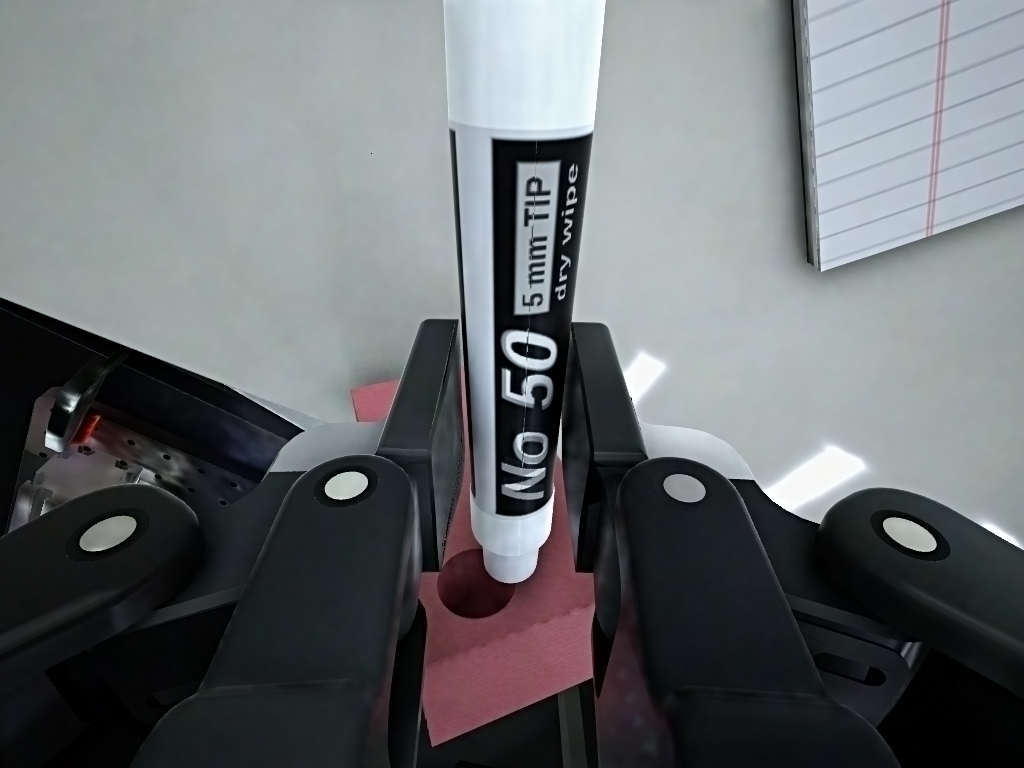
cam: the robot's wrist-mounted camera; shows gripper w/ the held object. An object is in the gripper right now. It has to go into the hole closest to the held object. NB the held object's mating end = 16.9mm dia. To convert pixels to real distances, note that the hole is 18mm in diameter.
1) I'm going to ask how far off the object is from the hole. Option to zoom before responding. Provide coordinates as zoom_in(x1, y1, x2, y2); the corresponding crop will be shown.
zoom_in(330, 310, 690, 670)
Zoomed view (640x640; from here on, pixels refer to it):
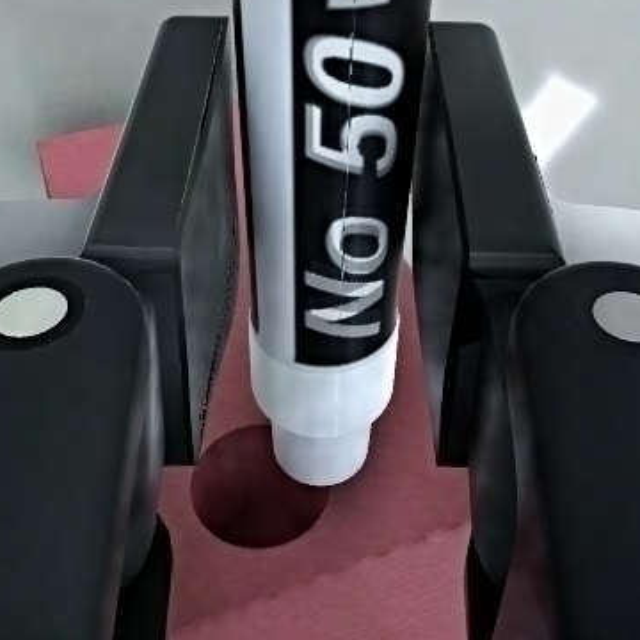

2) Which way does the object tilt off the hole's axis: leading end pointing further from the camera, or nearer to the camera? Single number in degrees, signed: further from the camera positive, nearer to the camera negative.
0

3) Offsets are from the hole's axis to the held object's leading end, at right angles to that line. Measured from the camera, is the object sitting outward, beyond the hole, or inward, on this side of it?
Outward
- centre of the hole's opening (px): (260, 482)
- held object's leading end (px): (320, 443)
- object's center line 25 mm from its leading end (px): (324, 304)
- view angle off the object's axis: 36 degrees
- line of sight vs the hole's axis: 34 degrees
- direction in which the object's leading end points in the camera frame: [-0.02, 0.82, 0.57]
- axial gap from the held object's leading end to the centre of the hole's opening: 5 mm
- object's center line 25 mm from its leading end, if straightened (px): (321, 303)
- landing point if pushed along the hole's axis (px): (320, 469)
